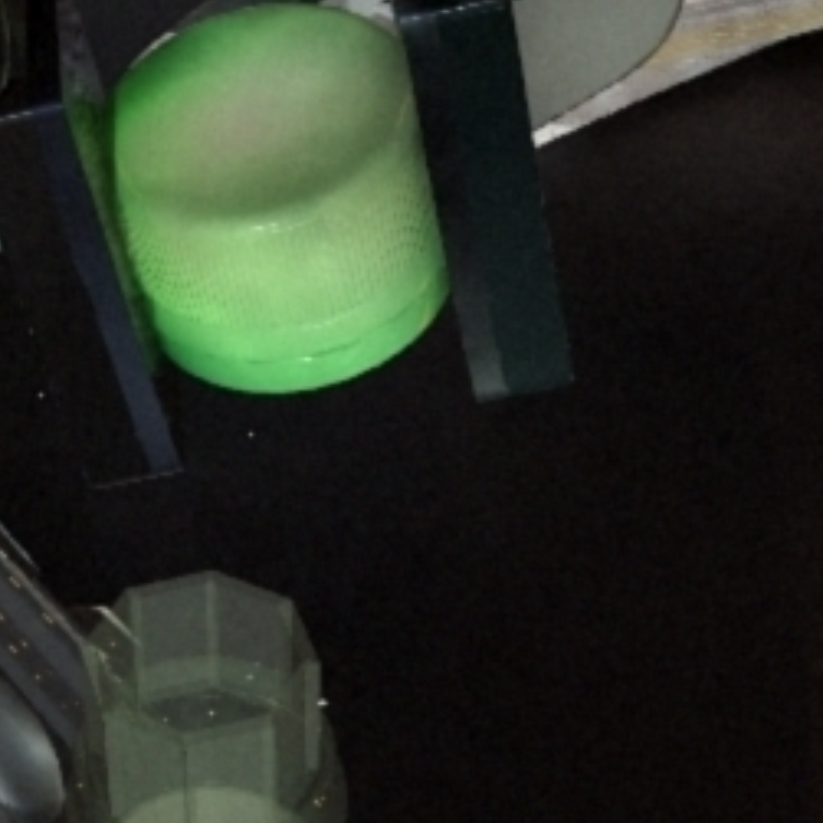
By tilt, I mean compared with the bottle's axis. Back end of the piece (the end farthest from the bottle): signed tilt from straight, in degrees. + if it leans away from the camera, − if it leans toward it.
-7°
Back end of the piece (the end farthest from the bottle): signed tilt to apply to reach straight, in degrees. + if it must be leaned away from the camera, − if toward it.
7°
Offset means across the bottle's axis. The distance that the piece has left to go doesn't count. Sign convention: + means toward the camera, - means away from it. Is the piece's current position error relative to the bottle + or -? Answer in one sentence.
The error is -.
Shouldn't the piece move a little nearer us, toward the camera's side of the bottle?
Yes
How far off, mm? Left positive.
-8.9 mm
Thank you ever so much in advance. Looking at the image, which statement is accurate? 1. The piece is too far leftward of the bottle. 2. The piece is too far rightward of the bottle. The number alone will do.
2
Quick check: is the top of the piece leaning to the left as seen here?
Yes.
